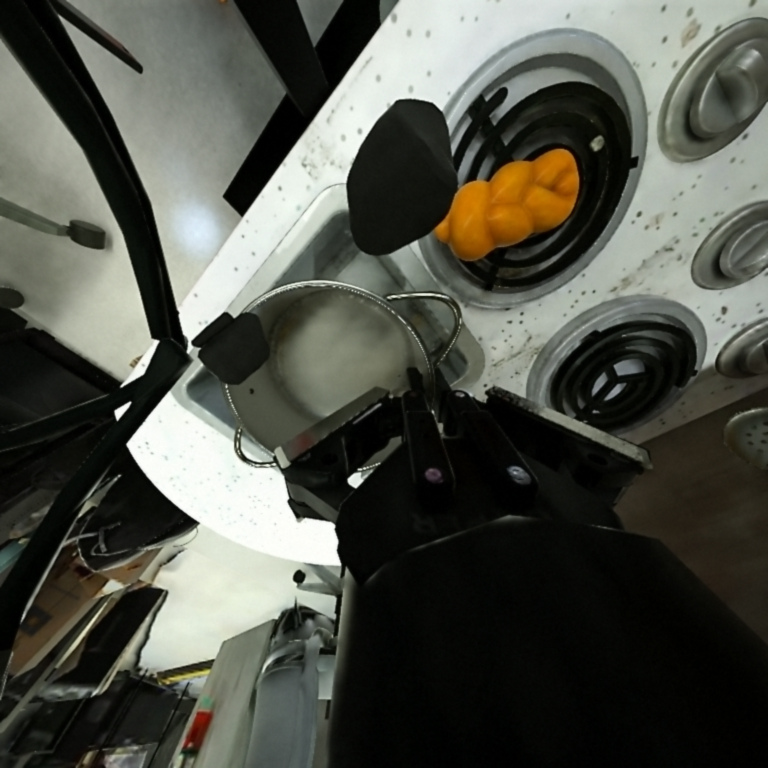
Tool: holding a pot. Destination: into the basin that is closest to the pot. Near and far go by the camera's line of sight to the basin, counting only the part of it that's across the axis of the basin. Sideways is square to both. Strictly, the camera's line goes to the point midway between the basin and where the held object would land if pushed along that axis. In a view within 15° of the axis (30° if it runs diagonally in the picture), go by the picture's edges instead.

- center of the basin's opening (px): [321, 381]
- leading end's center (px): [343, 361]
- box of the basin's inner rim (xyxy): [178, 198, 475, 482]
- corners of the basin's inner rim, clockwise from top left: [346, 198], [475, 369], [306, 482], [178, 392]
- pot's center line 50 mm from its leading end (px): [333, 387]
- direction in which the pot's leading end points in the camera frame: [-0.01, -0.42, 0.91]
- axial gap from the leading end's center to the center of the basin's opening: 7 mm
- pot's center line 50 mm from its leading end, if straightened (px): [331, 391]
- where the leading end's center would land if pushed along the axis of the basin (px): [345, 358]

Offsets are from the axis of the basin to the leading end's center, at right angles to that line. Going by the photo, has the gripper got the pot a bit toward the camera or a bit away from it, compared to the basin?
A bit toward the camera, 31 mm.

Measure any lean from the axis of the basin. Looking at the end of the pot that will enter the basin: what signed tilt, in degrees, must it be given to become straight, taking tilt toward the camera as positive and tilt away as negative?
4°

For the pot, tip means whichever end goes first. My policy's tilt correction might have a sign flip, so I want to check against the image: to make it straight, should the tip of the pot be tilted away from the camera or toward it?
The tip should be tilted toward the camera.
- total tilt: 4 degrees
